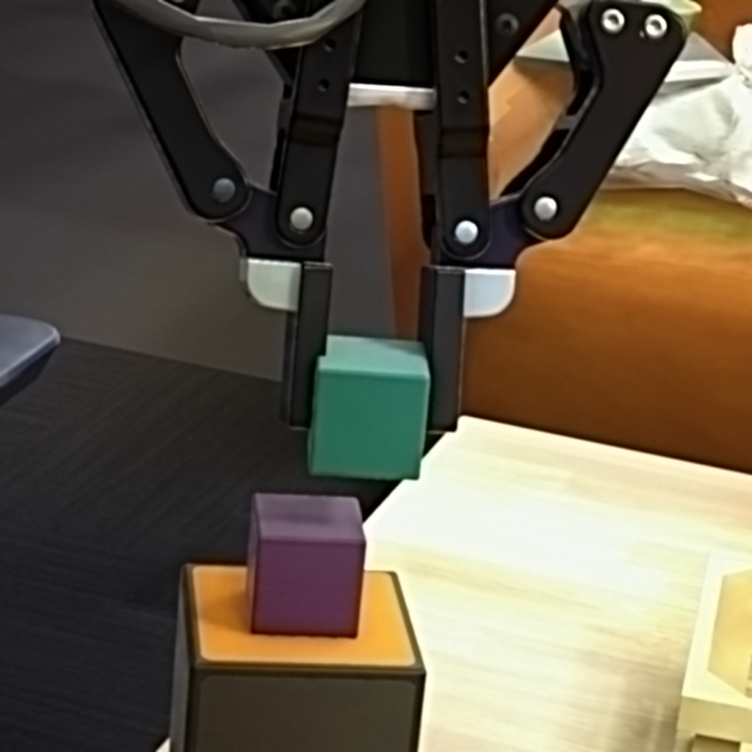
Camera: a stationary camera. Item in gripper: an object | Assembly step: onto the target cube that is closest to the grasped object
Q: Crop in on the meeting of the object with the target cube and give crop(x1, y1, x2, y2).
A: crop(180, 320, 510, 650)
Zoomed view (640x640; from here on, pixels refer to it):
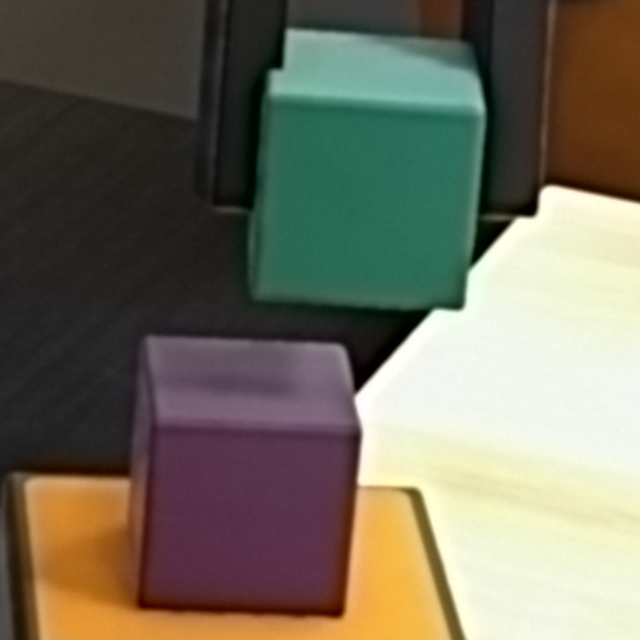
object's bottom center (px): [355, 268]
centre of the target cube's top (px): [251, 380]
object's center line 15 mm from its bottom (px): [365, 149]
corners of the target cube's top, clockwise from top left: [139, 333], [346, 342], [366, 429], [150, 420]
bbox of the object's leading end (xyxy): [248, 224, 466, 315]
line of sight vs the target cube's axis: 66°
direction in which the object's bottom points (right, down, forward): [-0.08, 0.94, 0.32]
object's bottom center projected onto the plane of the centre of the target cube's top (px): [342, 395]
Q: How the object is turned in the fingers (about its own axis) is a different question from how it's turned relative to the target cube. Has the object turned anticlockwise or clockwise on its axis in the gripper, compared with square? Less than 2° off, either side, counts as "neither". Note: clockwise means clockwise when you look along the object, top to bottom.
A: clockwise
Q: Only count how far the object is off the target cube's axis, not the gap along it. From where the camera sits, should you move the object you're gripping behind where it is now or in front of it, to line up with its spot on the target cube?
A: Behind
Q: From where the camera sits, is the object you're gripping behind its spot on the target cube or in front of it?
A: In front
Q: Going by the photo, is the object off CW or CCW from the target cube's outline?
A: It's off 4° CW.
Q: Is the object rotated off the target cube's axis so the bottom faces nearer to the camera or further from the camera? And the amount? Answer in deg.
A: 1° nearer
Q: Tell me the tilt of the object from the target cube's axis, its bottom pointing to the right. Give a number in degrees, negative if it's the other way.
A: +1
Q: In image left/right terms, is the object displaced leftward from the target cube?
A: No
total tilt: 1°
